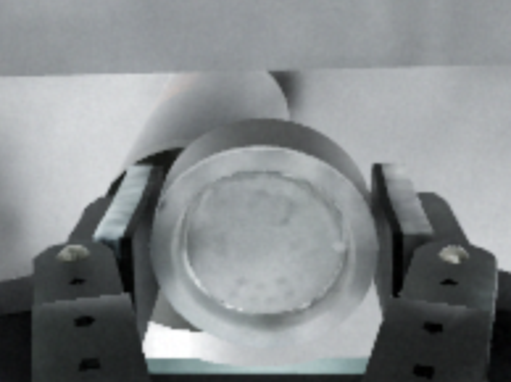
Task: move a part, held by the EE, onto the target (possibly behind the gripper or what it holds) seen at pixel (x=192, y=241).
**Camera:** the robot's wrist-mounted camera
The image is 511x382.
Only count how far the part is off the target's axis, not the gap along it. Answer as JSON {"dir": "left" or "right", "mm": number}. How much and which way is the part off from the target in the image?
{"dir": "right", "mm": 13.6}
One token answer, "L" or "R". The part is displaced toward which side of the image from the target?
R
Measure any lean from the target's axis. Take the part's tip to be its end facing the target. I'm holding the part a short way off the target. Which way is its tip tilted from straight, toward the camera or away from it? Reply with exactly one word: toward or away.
toward
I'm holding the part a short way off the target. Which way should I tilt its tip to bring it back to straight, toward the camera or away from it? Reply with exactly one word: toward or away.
away
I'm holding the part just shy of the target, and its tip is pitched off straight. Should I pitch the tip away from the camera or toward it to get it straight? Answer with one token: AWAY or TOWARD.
AWAY
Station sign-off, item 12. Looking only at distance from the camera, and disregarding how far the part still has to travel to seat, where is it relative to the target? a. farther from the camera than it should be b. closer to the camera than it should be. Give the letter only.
b
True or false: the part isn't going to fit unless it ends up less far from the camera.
False
